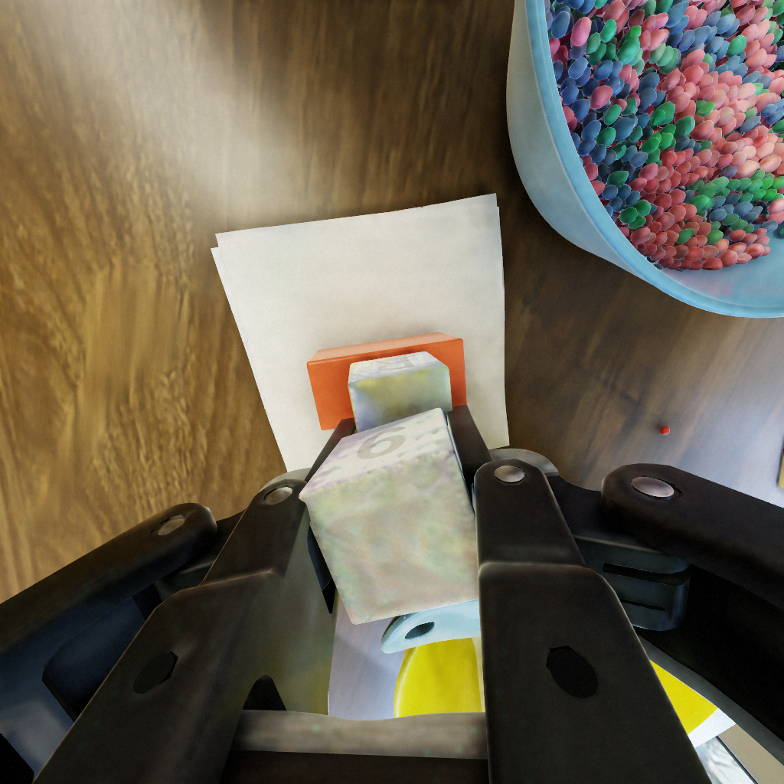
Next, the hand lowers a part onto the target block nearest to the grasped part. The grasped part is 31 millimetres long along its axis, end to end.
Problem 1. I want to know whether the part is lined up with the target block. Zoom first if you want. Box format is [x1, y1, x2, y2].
[260, 290, 590, 620]
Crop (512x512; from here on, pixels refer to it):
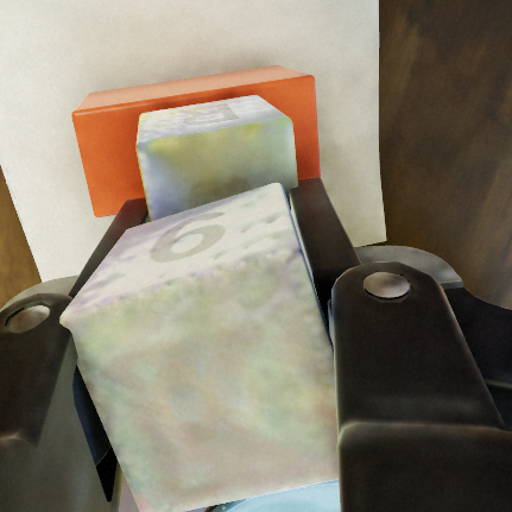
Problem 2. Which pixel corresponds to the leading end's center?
[226, 278]
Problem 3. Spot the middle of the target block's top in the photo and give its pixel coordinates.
[225, 204]
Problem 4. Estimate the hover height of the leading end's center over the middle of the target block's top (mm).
8
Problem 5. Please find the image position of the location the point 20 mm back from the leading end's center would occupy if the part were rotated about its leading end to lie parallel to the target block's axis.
[250, 355]
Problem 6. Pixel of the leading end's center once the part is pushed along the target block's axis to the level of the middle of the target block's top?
[220, 258]
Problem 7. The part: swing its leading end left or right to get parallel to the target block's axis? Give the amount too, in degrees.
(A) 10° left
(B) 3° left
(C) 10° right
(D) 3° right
A
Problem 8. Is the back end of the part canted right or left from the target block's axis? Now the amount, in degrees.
10° left
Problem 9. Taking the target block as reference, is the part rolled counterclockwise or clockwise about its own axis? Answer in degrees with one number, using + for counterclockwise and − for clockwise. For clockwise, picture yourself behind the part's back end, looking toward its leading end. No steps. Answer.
+11
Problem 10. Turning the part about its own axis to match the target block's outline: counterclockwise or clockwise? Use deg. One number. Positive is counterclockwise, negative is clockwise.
-11
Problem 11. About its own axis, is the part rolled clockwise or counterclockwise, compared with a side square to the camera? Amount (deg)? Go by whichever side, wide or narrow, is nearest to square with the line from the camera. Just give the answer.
23° counterclockwise
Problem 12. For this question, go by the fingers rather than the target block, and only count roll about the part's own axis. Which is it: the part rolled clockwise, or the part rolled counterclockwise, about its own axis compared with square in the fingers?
Counterclockwise
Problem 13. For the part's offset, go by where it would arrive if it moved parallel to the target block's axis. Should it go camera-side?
Yes.
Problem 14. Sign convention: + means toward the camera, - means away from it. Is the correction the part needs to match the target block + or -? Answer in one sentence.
The correction is +.
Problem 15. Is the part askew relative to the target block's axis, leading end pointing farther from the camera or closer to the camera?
Farther
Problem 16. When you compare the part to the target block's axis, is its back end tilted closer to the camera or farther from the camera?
Closer
